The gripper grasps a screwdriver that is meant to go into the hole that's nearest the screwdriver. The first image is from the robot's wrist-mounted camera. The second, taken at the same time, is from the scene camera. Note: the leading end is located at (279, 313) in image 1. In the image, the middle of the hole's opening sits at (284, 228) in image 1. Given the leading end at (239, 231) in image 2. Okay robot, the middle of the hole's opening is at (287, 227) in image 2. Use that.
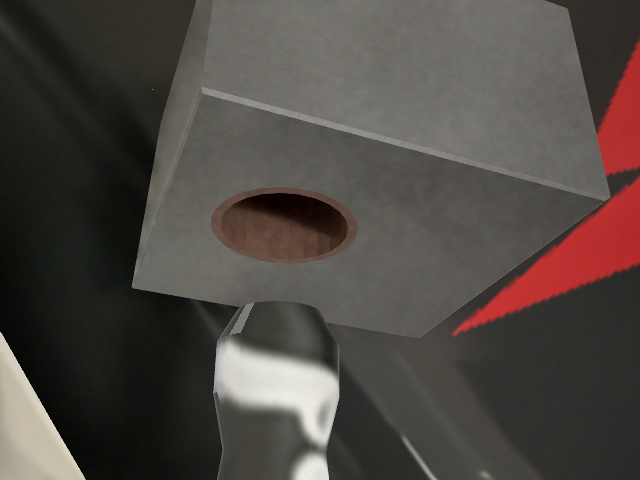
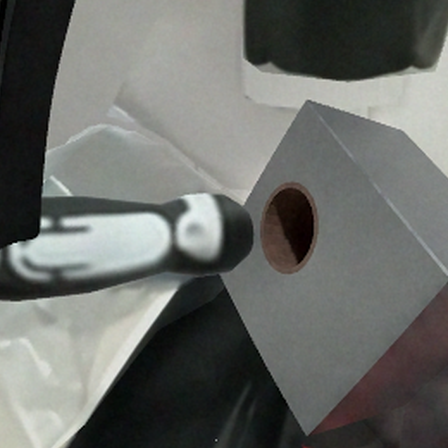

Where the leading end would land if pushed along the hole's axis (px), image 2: (284, 235)

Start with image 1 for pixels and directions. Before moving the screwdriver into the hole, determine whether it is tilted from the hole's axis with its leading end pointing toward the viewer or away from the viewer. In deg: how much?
Toward, 8.2°
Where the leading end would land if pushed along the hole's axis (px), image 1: (283, 235)

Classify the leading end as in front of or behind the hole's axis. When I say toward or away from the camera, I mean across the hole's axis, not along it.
Behind

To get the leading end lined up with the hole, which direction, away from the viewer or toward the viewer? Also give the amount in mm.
Toward, 2.2 mm

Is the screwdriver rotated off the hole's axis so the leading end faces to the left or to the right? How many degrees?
Left, 1.2°
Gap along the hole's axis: 15.1 mm
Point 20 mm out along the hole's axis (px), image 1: (278, 335)
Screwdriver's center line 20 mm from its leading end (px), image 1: (275, 436)
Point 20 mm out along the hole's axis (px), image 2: (226, 222)
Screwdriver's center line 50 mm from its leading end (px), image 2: (46, 246)
